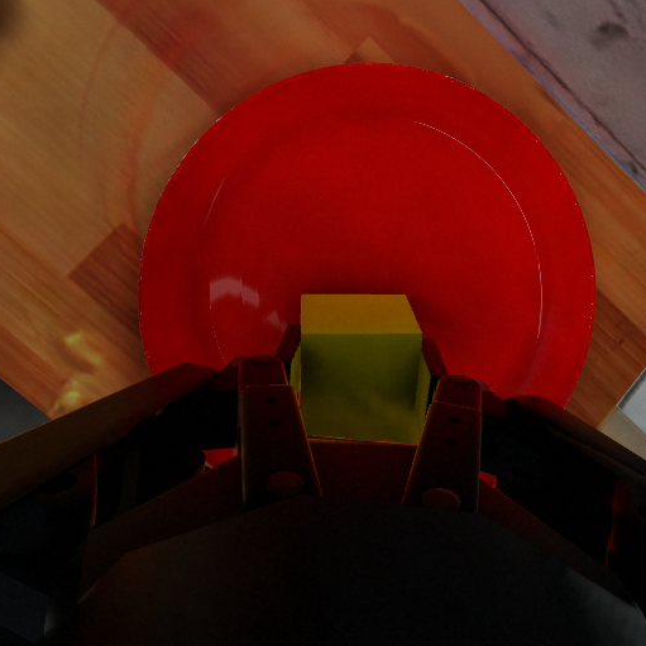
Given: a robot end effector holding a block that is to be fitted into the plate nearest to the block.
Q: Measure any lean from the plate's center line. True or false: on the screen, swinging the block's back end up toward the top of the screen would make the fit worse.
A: False

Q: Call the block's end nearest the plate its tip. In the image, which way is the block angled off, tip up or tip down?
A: Tip up

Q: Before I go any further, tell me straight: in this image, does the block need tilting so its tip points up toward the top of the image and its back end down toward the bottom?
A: No

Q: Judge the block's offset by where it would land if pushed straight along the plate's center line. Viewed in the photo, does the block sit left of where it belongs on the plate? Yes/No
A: Yes

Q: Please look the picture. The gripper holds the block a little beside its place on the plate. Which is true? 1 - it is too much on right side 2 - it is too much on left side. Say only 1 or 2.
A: 2

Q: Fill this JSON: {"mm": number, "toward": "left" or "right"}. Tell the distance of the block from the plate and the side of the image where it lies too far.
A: {"mm": 12, "toward": "left"}

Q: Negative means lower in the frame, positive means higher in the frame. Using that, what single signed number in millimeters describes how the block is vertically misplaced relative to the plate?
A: -21 mm

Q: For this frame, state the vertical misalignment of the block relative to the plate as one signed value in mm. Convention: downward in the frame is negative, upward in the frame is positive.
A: -21 mm

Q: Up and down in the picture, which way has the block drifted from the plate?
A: Down

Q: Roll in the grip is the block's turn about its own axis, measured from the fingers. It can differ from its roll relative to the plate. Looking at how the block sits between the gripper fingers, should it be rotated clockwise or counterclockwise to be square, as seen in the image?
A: Clockwise
